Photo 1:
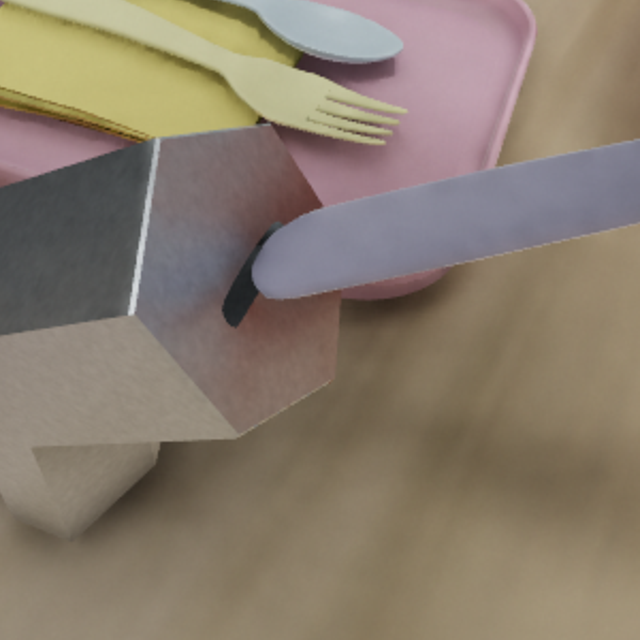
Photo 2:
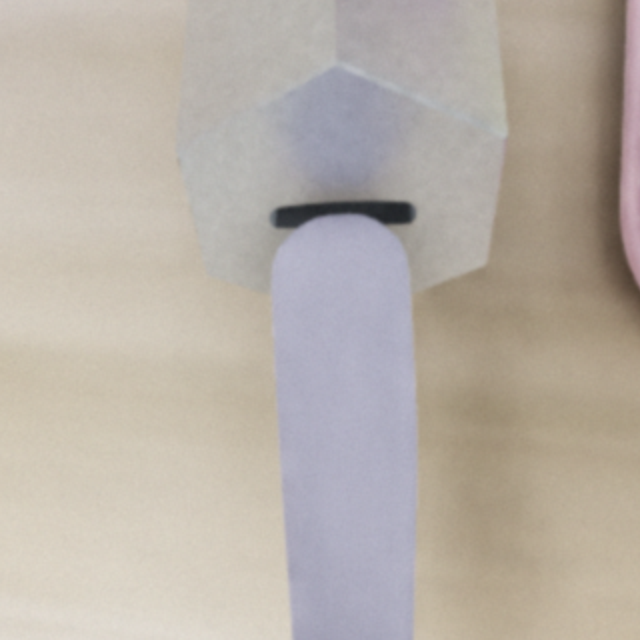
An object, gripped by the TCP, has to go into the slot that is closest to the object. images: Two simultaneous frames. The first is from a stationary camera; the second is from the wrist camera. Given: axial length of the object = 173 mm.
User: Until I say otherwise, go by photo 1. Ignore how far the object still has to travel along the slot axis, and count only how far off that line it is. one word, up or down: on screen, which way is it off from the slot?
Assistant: up
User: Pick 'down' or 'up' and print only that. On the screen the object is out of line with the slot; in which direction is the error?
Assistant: up
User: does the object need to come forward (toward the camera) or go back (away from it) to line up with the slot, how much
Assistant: back, 2 mm
